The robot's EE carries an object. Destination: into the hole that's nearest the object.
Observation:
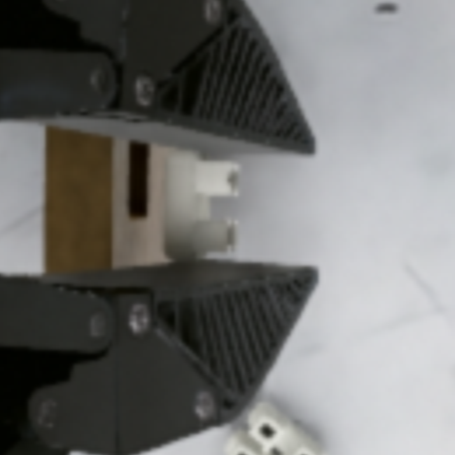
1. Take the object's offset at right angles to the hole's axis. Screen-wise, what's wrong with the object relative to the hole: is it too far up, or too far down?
It's too far down on the screen.

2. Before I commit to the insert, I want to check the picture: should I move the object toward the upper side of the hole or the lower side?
Move it toward the upper side in the picture.

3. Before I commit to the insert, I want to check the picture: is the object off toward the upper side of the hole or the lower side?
It's off toward the lower side in the picture.
